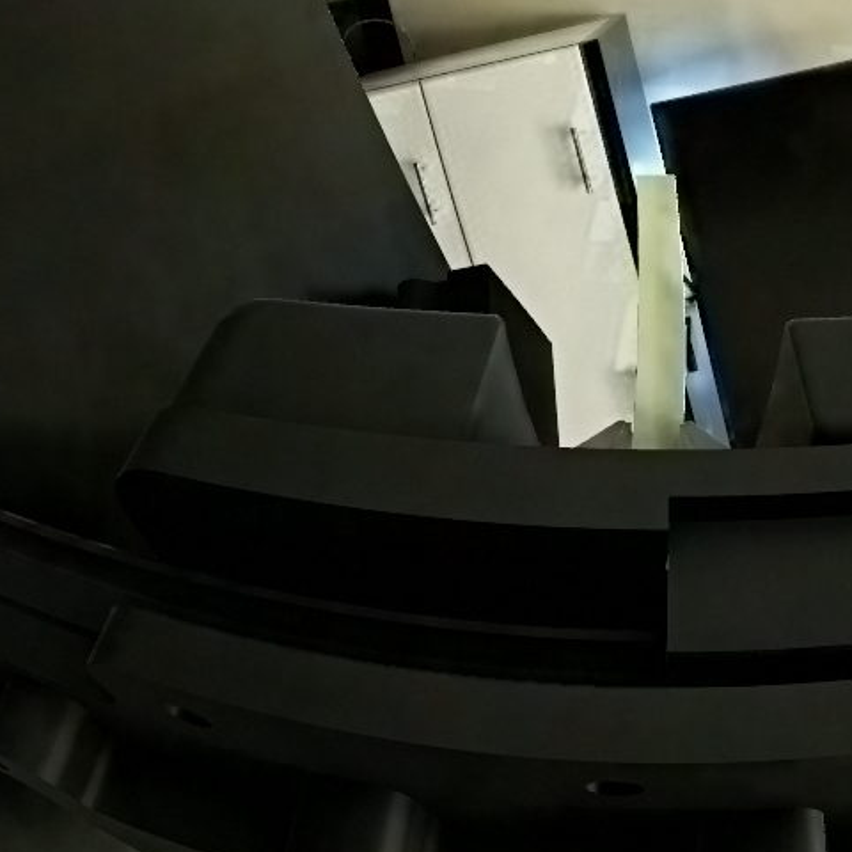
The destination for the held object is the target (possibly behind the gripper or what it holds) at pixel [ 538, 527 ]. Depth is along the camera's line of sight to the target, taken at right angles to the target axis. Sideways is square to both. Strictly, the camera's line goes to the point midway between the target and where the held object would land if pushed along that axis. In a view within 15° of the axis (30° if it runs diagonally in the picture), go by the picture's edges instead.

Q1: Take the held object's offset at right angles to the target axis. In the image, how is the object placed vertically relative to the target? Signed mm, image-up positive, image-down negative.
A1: +28.4 mm
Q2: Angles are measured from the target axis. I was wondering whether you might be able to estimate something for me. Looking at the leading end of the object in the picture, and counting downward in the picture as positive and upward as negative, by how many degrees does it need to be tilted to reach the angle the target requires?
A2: +11°
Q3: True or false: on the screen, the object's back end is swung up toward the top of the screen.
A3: False
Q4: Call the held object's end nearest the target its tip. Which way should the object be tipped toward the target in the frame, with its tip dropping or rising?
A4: dropping
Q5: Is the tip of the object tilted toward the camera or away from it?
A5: toward
